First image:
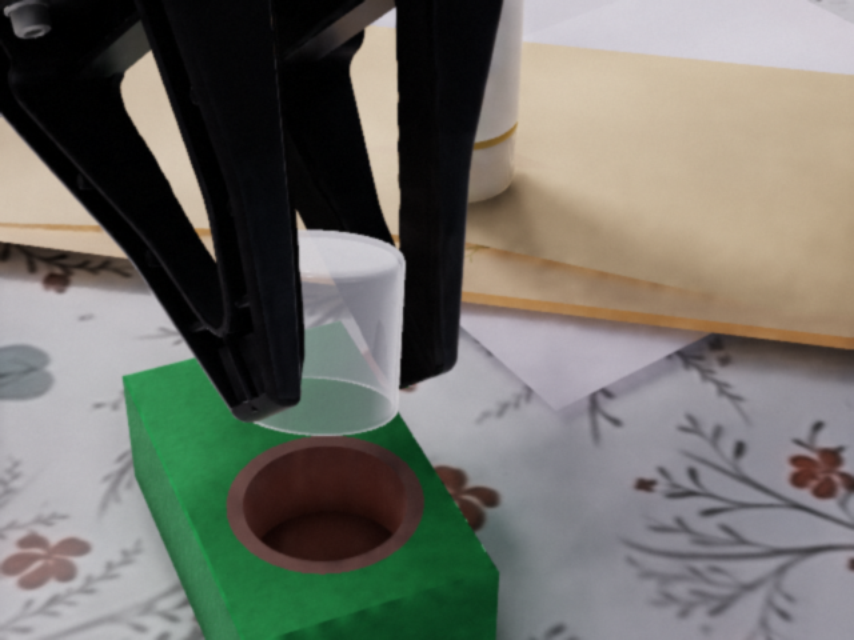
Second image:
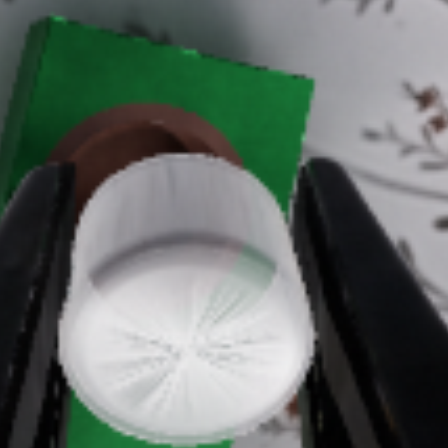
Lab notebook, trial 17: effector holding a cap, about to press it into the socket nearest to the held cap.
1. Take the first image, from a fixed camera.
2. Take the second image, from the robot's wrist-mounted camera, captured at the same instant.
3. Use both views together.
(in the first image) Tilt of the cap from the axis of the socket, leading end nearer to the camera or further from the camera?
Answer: Nearer
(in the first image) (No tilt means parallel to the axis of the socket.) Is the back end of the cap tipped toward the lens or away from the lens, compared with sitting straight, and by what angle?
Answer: Away from the lens, 20°
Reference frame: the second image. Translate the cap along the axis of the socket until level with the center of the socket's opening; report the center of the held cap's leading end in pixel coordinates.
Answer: [143, 226]
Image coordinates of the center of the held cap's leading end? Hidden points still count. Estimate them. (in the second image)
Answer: [182, 249]
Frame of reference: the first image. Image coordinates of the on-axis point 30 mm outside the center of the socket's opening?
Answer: [320, 360]
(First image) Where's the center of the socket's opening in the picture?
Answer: [325, 501]
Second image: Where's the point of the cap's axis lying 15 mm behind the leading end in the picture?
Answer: [184, 304]
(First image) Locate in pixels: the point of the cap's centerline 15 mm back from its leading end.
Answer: [320, 314]
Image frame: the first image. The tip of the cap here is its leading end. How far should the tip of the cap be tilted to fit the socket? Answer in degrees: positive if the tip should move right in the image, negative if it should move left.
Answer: +5°
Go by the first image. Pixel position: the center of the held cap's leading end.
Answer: [315, 404]
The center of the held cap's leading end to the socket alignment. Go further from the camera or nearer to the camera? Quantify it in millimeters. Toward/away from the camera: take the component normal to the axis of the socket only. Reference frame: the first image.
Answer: 2.0 mm nearer
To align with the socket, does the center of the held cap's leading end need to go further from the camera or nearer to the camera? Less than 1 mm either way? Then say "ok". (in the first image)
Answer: Nearer
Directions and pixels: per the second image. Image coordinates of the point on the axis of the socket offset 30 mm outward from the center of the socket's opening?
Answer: [210, 247]
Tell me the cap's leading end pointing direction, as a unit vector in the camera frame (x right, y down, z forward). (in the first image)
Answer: [-0.07, 0.95, 0.31]
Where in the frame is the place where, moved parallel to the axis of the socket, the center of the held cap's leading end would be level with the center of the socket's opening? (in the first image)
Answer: [318, 493]
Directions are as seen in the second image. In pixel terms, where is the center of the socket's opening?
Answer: [145, 211]
